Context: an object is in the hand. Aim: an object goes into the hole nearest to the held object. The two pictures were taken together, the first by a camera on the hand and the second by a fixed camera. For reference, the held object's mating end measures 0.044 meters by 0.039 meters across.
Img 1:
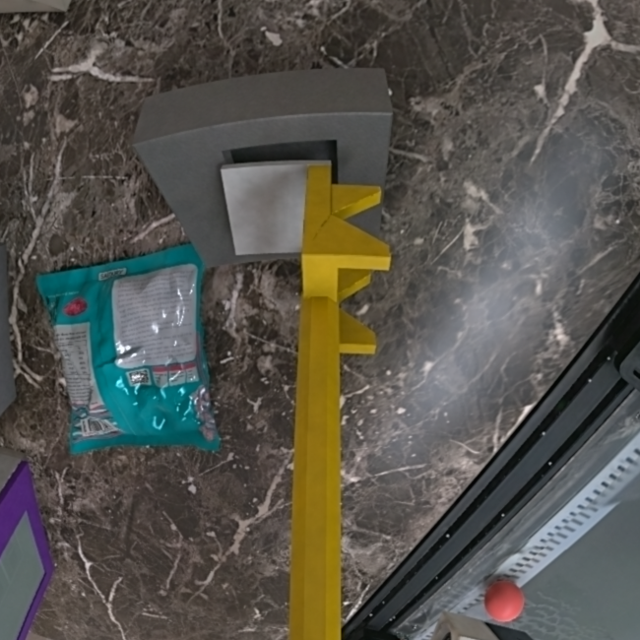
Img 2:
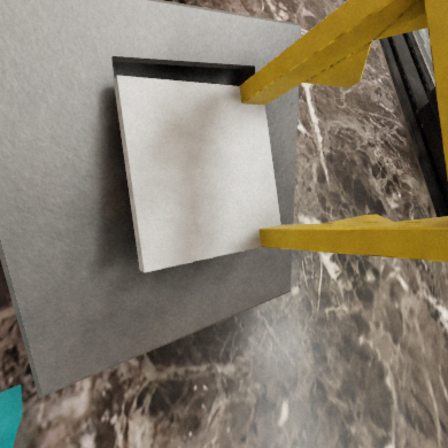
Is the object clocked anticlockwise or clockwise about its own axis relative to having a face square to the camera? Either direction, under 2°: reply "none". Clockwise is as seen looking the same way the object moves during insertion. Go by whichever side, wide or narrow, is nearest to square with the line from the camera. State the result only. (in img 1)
Anticlockwise
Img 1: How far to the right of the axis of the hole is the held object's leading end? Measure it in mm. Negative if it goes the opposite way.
-2
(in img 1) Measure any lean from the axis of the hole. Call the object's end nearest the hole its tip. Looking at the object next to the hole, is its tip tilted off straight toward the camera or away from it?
Its tip is tilted off away from the camera.
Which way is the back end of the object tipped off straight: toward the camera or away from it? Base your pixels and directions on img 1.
The back end is tipped toward the camera.
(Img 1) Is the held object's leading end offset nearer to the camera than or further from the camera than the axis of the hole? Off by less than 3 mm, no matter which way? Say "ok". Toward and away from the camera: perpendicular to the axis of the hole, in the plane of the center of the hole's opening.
Further
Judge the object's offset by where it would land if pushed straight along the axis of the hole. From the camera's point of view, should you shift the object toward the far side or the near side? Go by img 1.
The near side
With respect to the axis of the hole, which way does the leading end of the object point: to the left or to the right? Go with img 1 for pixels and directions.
Right
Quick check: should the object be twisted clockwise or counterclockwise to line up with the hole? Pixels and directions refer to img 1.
counterclockwise
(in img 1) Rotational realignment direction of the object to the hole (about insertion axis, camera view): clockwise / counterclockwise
counterclockwise
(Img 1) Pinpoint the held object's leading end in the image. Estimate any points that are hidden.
x=279, y=206
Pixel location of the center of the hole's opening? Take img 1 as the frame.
x=285, y=181
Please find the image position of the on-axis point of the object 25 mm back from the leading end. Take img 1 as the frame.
x=274, y=241
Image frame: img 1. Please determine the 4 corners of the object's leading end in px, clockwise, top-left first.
x=222, y=165, x=330, y=160, x=328, y=247, x=237, y=249
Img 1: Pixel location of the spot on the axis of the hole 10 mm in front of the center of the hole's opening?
x=285, y=198
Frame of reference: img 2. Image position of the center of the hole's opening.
x=197, y=148
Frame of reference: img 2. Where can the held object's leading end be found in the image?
x=204, y=171
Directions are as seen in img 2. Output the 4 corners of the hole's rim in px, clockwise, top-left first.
x=111, y=55, x=255, y=65, x=255, y=210, x=134, y=237
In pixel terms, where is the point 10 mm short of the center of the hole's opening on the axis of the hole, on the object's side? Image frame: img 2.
x=213, y=152
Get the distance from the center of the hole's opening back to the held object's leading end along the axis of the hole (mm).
10
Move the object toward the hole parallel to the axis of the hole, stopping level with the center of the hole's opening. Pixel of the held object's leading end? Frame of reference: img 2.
x=188, y=165
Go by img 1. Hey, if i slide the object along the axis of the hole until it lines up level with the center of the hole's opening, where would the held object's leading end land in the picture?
x=279, y=189
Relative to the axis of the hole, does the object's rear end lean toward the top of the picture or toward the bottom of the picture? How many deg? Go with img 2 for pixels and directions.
17.2° up
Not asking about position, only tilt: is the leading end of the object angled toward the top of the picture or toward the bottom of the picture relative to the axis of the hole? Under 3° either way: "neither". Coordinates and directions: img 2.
Down
